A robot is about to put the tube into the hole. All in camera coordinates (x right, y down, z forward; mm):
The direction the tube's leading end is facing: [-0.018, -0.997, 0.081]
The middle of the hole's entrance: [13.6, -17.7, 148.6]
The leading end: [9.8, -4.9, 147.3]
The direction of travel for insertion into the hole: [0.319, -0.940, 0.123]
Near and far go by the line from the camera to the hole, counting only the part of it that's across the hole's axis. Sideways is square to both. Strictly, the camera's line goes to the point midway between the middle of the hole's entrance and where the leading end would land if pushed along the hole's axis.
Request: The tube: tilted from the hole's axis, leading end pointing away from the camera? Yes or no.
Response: no

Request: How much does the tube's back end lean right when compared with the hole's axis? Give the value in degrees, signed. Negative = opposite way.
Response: 20

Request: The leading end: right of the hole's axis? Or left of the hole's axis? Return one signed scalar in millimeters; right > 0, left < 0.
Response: 0.5

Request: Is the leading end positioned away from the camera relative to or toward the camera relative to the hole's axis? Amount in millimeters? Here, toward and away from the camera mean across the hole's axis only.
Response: 0.3 mm away
